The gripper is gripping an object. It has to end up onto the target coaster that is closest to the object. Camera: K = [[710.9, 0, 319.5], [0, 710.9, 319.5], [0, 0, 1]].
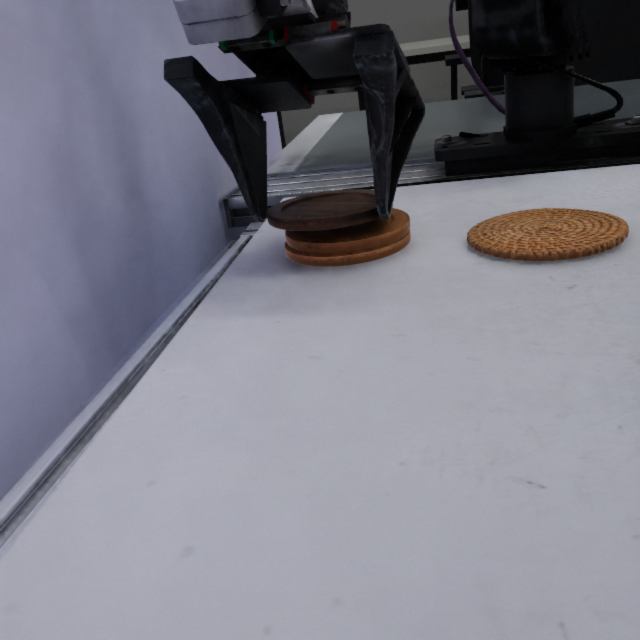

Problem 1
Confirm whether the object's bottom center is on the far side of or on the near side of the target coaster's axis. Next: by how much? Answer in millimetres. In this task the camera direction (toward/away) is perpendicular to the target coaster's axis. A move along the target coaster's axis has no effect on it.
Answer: Hard to tell from this view: somewhere between 7 mm to the near side and 5 mm to the far side. I'd look again from closer, or from another side.
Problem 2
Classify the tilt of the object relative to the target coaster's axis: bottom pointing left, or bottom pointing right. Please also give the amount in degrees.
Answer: 0°
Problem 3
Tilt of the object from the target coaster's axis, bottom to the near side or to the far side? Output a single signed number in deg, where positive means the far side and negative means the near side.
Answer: -1
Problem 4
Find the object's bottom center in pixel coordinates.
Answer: [330, 213]
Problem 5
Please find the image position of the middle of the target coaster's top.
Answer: [346, 223]
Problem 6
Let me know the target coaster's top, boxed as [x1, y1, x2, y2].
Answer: [284, 205, 409, 243]
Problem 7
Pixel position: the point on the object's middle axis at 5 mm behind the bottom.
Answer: [329, 207]
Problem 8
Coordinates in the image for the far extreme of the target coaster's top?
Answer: [344, 207]
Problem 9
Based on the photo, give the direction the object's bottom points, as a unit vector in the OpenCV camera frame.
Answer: [0.12, 0.92, 0.37]
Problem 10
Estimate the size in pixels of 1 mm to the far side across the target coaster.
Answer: 0.4
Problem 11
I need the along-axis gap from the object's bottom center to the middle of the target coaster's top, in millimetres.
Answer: 8 mm
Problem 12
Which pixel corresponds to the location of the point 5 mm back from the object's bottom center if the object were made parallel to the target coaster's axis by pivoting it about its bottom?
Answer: [329, 207]
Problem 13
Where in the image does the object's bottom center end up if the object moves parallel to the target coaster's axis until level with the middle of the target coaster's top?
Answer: [331, 224]
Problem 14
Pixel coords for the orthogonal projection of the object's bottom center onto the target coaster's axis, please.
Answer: [345, 212]
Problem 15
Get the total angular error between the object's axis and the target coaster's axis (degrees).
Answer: 1°
